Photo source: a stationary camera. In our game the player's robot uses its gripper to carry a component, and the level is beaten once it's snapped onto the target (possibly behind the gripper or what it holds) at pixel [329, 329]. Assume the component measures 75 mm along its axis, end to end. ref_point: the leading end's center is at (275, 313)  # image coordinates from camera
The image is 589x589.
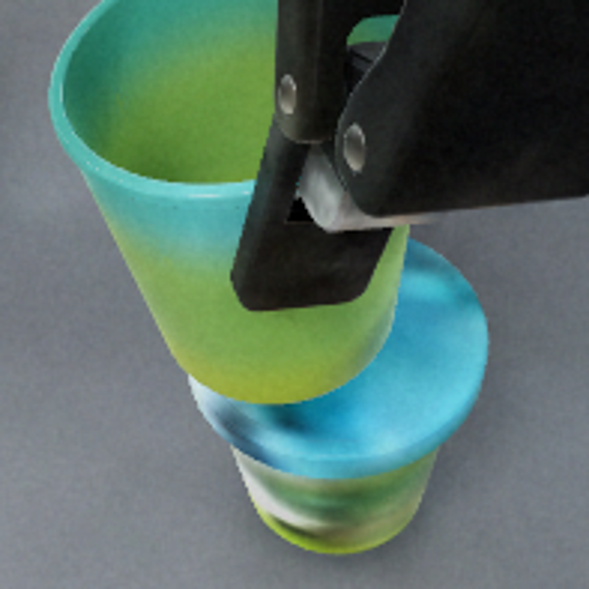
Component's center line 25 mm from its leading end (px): (264, 242)
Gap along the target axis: 18 mm
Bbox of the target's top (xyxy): [183, 222, 487, 458]
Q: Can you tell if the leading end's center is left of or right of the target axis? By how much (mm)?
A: 12 mm left
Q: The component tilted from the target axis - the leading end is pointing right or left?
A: Right
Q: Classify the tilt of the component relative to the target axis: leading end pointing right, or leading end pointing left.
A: Right
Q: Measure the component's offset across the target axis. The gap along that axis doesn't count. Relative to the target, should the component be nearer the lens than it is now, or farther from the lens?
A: Farther
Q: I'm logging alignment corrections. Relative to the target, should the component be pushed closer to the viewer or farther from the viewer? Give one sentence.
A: It should be pushed farther from the viewer.
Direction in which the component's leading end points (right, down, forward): [0.27, 0.57, 0.77]
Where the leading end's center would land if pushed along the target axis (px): (280, 358)
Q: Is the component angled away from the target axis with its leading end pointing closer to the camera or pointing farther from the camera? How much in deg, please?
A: 1° farther
